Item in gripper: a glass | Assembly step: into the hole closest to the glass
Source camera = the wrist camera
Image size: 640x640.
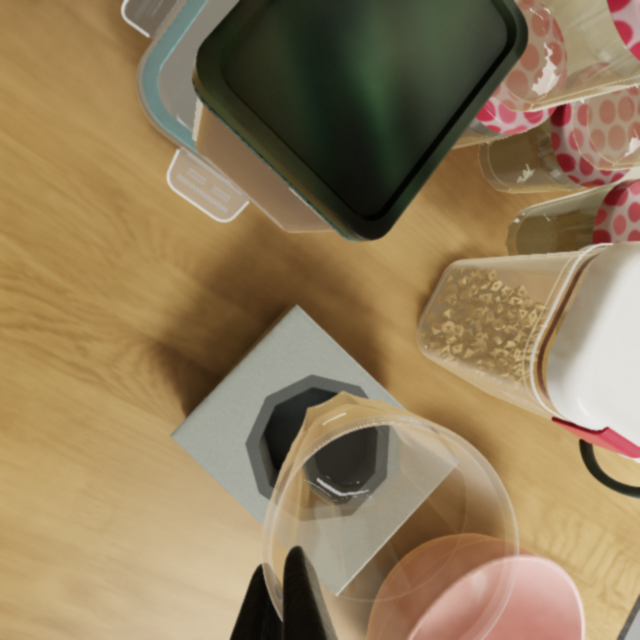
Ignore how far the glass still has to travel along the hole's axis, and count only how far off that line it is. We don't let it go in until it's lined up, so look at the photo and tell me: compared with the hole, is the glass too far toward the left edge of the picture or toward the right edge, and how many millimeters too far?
Toward the right edge, 18.1 mm
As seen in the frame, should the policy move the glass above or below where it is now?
Below
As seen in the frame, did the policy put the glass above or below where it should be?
Above
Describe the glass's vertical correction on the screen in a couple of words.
Move it down
